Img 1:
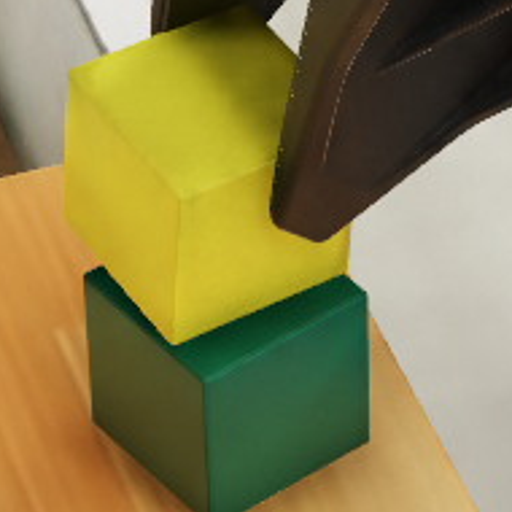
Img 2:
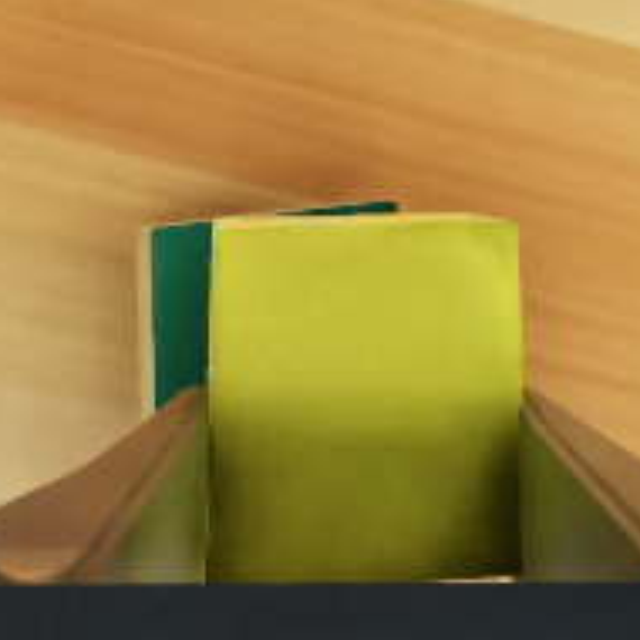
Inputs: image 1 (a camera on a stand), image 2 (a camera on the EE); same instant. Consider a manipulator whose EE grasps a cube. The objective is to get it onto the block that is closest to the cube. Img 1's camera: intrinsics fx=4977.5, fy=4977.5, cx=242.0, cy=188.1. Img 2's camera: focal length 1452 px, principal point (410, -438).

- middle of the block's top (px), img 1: (224, 282)
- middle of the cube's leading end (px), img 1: (204, 246)
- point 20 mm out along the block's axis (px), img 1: (220, 173)
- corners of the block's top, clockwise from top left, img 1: (78, 270), (245, 186), (371, 293), (202, 382)
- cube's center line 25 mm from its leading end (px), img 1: (212, 116)
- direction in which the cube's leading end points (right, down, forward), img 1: [-0.05, 0.72, 0.69]
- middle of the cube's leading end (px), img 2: (341, 360)
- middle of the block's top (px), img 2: (285, 354)
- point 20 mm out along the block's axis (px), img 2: (313, 371)
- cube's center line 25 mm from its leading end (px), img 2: (365, 393)
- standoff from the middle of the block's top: 2 mm
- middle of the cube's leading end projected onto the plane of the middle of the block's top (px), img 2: (338, 358)
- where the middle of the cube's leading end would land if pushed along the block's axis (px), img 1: (205, 256)
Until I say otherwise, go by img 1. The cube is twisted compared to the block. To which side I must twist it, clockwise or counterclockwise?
Counterclockwise
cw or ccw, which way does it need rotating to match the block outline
ccw
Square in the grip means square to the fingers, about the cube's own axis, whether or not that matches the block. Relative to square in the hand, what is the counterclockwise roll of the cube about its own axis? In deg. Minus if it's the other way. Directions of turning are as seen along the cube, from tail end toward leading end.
1
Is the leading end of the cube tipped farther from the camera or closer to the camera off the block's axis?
farther
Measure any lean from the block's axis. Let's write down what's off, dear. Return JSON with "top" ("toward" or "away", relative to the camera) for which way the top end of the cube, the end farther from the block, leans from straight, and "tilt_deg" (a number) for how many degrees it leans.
{"top": "toward", "tilt_deg": 3}
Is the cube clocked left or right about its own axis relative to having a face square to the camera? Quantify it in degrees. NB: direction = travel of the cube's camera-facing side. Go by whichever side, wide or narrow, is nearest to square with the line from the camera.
right, 35 degrees
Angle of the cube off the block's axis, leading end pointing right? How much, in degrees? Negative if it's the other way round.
-4
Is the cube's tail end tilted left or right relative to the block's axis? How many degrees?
right, 4 degrees
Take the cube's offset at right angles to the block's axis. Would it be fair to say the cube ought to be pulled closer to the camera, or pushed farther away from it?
pulled
